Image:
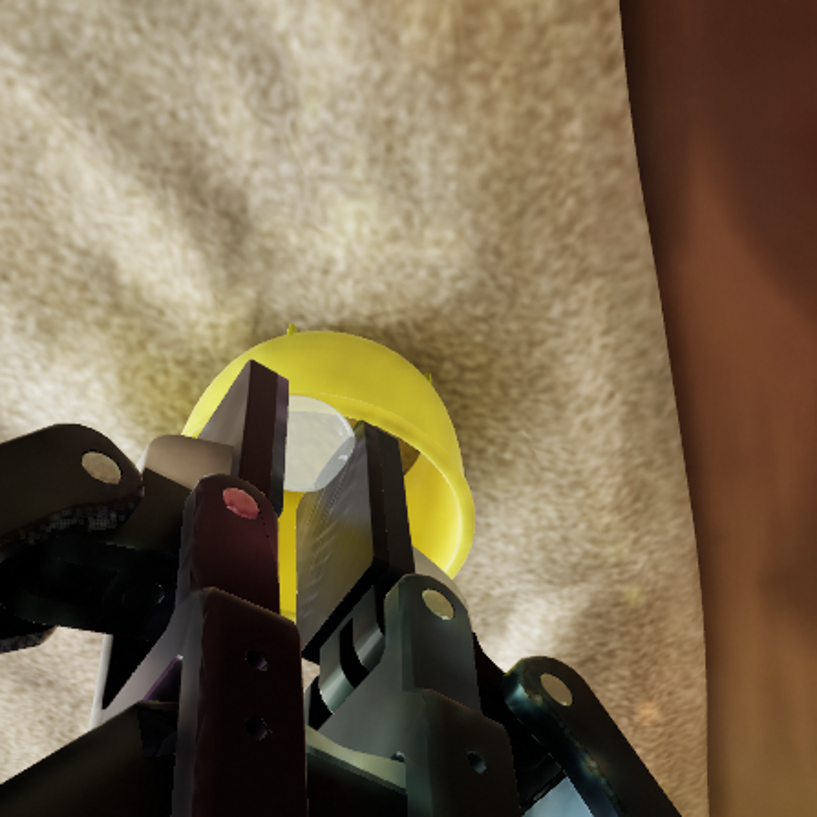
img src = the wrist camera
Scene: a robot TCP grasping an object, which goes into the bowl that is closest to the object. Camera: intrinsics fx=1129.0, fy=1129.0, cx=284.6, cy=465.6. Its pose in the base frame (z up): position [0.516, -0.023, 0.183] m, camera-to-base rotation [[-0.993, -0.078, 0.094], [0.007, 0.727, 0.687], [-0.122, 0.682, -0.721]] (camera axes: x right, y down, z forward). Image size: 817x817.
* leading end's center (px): [299, 432]

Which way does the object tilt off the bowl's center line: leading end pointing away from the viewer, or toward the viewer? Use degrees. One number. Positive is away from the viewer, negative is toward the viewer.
1

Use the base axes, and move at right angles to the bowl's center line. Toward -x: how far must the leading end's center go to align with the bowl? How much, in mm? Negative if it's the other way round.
1.7

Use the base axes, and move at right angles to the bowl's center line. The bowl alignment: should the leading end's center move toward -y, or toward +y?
+y

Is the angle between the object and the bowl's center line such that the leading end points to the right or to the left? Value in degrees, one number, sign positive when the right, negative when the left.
0
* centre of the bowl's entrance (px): [312, 524]

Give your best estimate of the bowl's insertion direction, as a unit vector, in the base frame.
[0.00, 0.00, -1.00]
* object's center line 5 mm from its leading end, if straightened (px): [296, 452]
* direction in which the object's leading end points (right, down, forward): [0.12, -0.67, 0.73]
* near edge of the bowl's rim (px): [330, 415]

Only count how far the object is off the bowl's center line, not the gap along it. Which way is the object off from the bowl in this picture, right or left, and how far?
Left, 4.6 mm

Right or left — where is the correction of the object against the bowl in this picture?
Right

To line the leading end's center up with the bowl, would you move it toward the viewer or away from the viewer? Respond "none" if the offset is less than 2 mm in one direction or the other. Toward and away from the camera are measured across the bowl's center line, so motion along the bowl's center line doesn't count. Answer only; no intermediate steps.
away

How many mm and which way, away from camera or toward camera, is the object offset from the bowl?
27.0 mm toward the camera.
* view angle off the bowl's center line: 47°
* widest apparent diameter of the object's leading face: 110 px
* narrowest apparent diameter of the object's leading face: 81 px
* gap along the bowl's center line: 5.2 mm

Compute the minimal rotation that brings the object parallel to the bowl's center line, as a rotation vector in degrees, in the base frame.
[-1, 0, 0]
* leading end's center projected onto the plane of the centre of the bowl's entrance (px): [303, 411]
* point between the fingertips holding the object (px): [293, 439]
